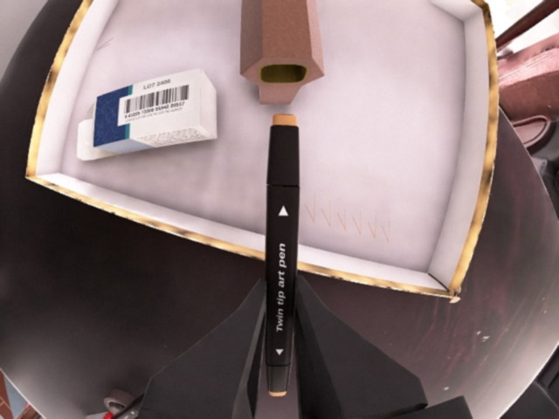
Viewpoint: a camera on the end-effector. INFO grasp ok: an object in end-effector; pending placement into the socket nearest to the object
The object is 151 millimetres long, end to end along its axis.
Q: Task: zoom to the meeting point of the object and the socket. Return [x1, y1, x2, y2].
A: [190, 20, 380, 210]
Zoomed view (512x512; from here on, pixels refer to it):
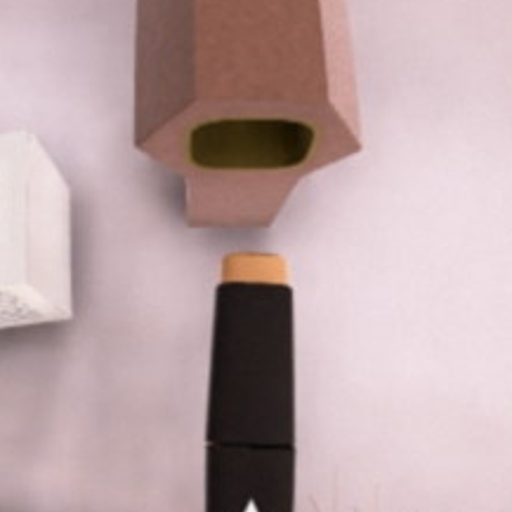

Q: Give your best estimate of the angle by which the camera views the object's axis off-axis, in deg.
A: 75 degrees

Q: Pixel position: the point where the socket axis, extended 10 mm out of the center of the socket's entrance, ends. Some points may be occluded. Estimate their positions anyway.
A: (252, 199)

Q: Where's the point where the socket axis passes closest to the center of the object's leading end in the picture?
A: (255, 259)

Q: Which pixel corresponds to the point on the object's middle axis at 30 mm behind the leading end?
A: (249, 444)

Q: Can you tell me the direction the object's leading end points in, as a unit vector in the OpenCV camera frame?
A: [0.02, -0.99, -0.13]

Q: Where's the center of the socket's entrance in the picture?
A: (250, 146)

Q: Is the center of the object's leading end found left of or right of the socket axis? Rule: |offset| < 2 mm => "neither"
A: neither

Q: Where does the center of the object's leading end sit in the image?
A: (253, 259)

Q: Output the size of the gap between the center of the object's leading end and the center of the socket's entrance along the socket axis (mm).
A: 20 mm

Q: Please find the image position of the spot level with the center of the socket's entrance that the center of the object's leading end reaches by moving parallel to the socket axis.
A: (248, 146)
